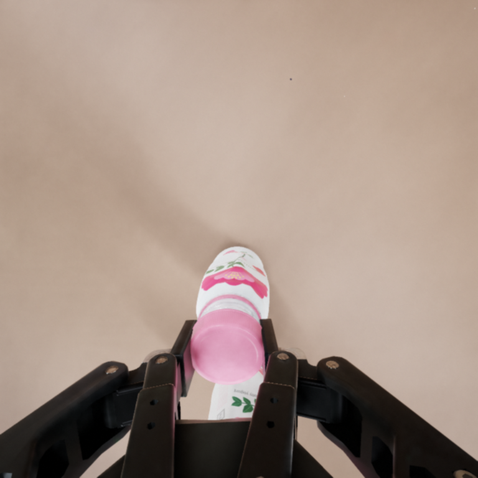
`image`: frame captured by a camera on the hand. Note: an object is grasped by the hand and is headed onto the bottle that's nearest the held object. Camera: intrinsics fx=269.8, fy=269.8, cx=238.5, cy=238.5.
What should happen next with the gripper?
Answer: Tilt the object's rear end 2.8° to the left and 14.7° toward the viewer, pivoting on its leading end. Then push it straight on.
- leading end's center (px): [227, 340]
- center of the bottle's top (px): [228, 336]
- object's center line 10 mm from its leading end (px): [226, 354]
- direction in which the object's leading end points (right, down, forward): [0.01, -0.32, 0.95]
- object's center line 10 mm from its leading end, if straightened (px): [226, 349]
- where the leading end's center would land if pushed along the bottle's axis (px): [228, 336]
